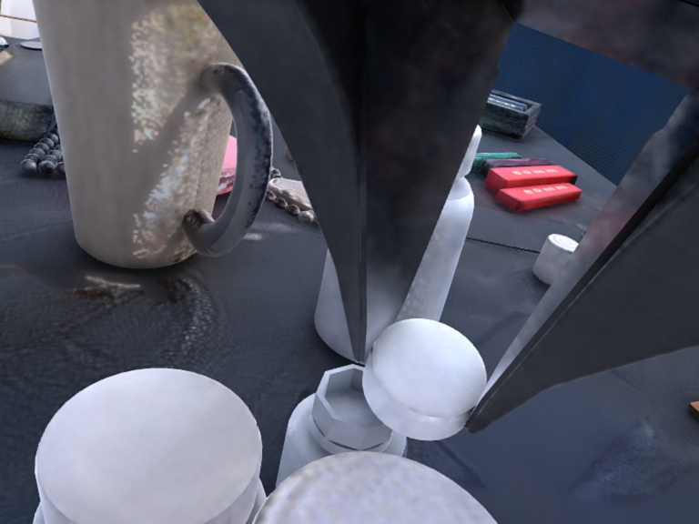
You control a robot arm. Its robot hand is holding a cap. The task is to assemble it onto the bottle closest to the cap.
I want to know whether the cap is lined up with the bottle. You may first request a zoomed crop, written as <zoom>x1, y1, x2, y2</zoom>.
<zoom>270, 244, 550, 524</zoom>
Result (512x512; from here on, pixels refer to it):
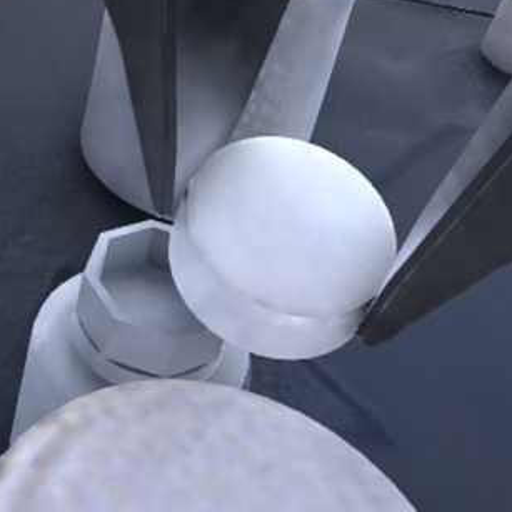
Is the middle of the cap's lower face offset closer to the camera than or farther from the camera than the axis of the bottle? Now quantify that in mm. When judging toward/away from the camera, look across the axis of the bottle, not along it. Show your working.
Bottom at (269, 267), bottle at (163, 275)
Gap along the axis ≈ 8.2 mm
Pushed straight on, it lands at (253, 311)
Its miss has a component of 5.3 px closer to the camera
Scale that way ≈ 5.23 px/mm
Offset = 5.3 / 5.23 = 1.0 mm
Final answer: 1.0 mm closer
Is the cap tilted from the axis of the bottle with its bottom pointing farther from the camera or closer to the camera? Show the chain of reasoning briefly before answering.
If it were straight, the cap would be seen about 49° from end-on
It's seen about 36° from end-on
Its tail end leans 49 - 36 = 13° closer to the camera, so its bottom points farther from the camera
Final answer: Farther
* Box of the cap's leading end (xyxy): [167, 182, 370, 365]
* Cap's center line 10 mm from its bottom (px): (289, 223)
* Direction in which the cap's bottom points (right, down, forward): [-0.17, 0.70, 0.69]
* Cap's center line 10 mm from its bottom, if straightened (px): (289, 209)
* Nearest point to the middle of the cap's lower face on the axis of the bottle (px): (175, 230)
